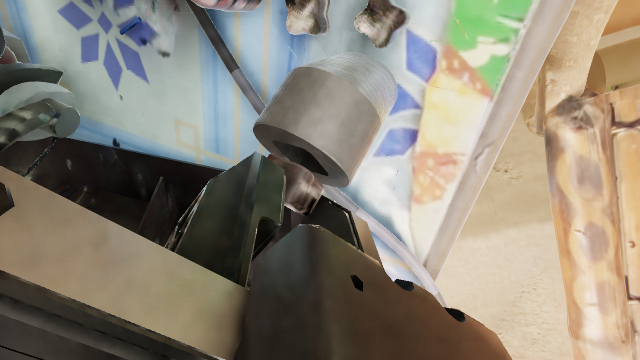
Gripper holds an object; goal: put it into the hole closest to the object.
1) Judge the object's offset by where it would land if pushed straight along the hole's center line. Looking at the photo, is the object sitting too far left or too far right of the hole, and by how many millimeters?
Too far right, 1.5 mm
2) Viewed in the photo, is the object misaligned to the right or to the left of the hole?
Right
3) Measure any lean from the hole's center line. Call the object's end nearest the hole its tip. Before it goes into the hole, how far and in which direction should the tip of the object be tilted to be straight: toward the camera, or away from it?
3.8° away from the camera
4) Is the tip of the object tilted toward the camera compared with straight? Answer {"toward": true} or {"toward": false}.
{"toward": true}
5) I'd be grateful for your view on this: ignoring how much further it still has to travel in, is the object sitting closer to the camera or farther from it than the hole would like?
closer
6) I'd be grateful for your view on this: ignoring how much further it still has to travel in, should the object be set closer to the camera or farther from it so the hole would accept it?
farther
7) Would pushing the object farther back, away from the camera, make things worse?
No
